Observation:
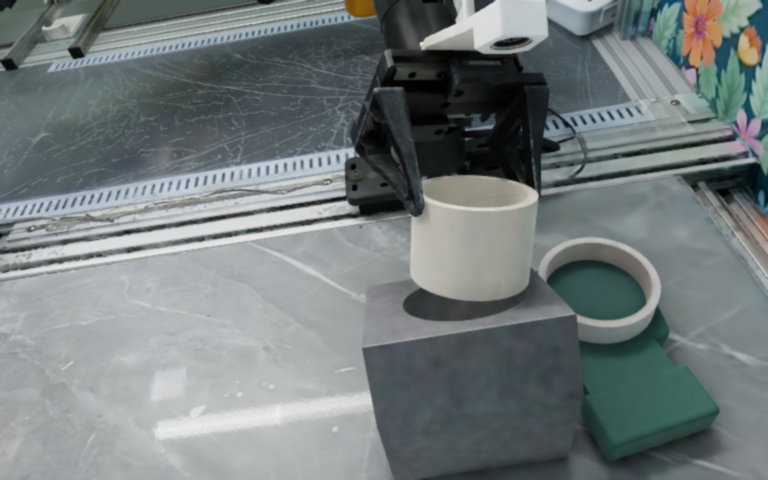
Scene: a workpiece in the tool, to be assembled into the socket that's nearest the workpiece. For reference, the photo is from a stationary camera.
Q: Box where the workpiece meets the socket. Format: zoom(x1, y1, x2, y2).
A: zoom(360, 130, 580, 350)
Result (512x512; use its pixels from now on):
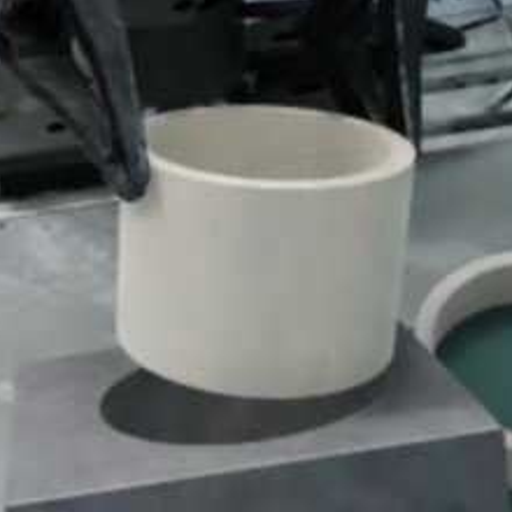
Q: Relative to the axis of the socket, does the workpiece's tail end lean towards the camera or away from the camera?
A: Towards
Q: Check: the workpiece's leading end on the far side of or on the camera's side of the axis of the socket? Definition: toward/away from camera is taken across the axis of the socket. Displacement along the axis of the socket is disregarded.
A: Far side
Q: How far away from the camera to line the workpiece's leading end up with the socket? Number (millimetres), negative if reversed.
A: -10.5
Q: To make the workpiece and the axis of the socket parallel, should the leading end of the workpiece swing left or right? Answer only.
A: Right
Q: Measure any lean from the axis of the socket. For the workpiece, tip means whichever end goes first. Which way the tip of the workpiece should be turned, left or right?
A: It should be turned to the right.
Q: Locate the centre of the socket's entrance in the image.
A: x=241, y=387
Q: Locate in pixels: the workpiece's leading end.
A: x=253, y=334
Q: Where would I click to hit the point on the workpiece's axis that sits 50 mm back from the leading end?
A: x=264, y=171
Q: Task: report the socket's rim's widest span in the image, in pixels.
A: 291 px
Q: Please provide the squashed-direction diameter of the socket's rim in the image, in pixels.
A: 101 px
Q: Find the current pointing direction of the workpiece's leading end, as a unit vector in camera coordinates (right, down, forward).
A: [-0.01, 0.93, 0.37]
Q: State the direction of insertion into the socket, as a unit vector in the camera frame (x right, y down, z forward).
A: [0.16, 0.96, 0.23]
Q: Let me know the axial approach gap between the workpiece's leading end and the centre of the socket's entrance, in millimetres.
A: 12.1 mm
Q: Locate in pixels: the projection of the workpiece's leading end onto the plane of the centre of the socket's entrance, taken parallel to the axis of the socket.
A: x=258, y=372
